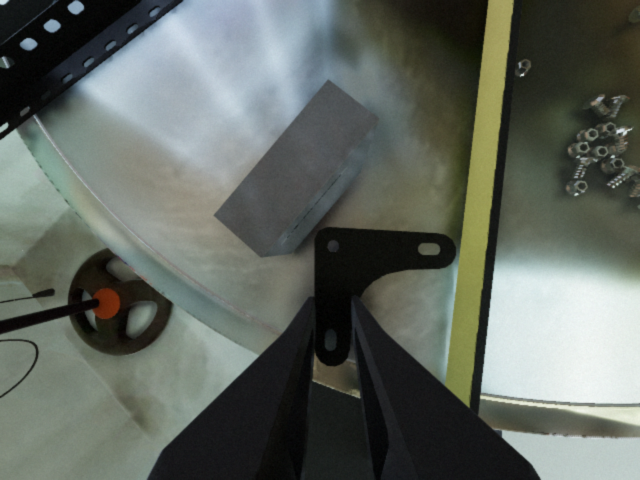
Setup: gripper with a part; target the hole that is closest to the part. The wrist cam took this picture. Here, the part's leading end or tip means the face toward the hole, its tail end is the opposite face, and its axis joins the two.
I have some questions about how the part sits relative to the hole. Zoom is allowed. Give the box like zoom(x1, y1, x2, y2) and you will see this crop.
zoom(210, 120, 420, 330)
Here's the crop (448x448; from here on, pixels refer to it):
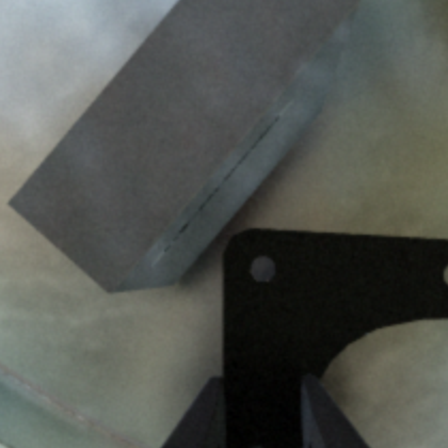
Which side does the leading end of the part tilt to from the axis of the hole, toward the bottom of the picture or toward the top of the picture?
Up
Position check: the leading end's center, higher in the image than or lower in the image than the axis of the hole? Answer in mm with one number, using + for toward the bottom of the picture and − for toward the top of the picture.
8.5
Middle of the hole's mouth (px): [221, 183]
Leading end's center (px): [232, 236]
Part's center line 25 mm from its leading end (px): [300, 308]
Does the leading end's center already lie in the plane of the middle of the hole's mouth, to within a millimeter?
No
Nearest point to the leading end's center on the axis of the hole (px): [254, 210]
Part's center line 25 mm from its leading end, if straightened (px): [308, 300]
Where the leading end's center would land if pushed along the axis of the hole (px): [200, 209]
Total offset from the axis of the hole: 8.5 mm
